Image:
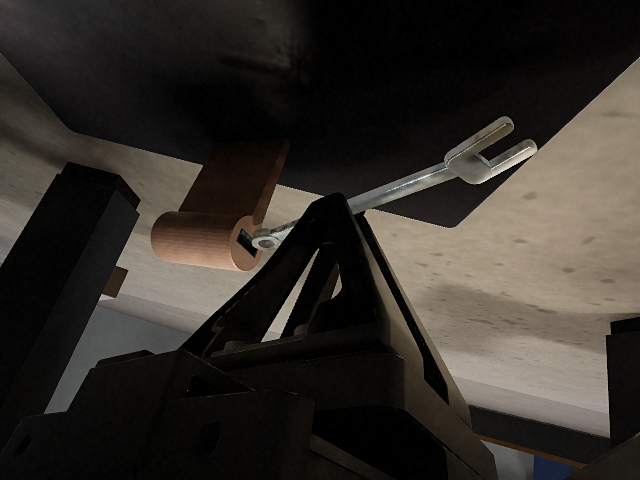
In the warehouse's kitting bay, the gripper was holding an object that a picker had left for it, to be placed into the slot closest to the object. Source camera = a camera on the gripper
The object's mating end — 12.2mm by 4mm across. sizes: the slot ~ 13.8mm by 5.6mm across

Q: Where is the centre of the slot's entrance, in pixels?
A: (248, 243)
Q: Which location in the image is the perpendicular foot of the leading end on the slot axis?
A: (255, 244)
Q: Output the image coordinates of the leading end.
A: (255, 244)
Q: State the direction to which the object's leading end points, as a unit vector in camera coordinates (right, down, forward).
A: [-0.83, 0.29, 0.48]
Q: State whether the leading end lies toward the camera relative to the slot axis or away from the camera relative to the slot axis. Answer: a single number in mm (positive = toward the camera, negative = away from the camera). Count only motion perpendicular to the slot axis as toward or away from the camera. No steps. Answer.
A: 0.0
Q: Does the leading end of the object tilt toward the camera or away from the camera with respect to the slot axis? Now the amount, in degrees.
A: Away, 6°
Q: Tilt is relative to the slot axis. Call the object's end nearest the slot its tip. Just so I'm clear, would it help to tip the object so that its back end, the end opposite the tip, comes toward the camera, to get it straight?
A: No
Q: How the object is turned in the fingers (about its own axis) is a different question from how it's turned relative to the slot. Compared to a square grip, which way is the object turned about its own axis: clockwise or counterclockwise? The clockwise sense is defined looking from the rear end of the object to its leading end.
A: Counterclockwise
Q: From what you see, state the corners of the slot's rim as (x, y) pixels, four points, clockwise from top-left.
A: (242, 229), (258, 245), (253, 256), (237, 241)
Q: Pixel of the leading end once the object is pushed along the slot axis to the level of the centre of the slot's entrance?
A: (248, 243)
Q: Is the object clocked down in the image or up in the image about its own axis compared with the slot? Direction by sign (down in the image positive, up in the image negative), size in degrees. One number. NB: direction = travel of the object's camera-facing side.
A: 4
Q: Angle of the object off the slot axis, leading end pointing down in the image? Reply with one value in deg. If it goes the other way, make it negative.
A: 20
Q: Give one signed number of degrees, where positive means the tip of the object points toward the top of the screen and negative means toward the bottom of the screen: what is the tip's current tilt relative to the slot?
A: -20
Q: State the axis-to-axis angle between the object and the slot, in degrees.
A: 21°
